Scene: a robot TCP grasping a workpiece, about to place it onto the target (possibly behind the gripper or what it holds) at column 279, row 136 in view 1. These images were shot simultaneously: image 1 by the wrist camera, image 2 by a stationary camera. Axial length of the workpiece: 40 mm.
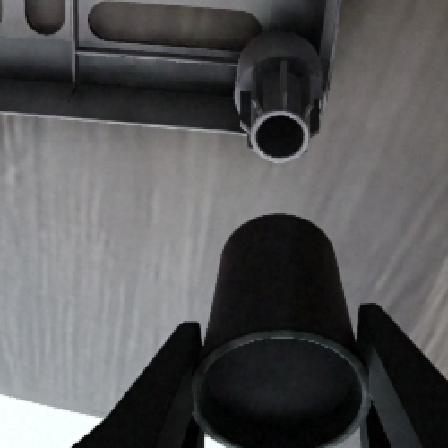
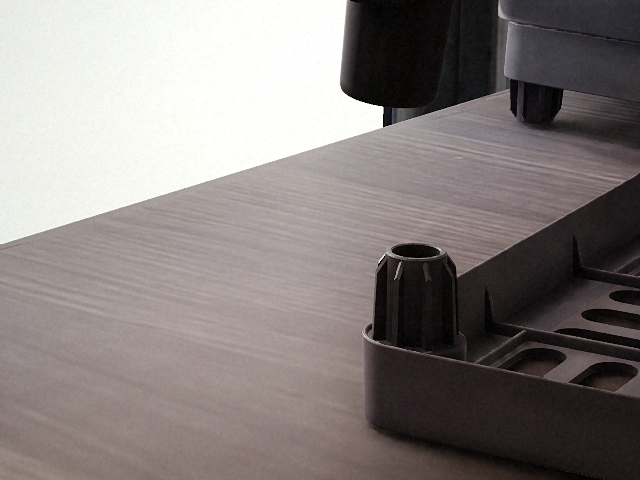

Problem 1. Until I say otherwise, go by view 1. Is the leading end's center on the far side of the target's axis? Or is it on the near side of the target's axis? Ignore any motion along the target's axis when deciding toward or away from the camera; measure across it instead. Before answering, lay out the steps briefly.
View 1: leading end at [278, 260], target at [279, 136]
View 2: leading end at [387, 95], target at [416, 250]
Let g be the gap along the axis, d the offset away from view 1's camera, and s the offset to the right in view 1
s ≈ -0.6 mm
In view 1 it looks 24.4 mm out along the axis: 0.48 g + 0.88 d = 24.4
In view 2 it looks 35.2 mm out along the axis: 0.96 g + 0.1 d - 0.27 s = 35.2
Solving: g = 35.6 mm, d = 8.3 mm
Answer: Far side

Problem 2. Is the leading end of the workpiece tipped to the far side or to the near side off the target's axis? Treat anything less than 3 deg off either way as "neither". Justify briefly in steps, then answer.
If it were straight, the workpiece would be seen about 39° from end-on
It's seen about 33° from end-on
Its rear end leans 39 - 33 = 6° to the near side, so its leading end points to the far side
Answer: Far side

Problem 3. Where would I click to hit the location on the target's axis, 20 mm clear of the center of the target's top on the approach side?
[280, 182]

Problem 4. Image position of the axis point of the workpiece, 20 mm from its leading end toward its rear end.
[279, 321]

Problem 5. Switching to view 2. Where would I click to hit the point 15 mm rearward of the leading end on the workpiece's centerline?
[396, 31]

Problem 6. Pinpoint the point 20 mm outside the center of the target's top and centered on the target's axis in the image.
[419, 166]

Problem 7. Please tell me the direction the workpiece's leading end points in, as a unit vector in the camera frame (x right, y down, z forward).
[-0.11, 0.94, 0.33]

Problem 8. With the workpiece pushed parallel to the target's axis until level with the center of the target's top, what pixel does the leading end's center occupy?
[383, 244]

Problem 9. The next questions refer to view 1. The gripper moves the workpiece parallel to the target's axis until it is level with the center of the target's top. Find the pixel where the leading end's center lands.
[277, 167]
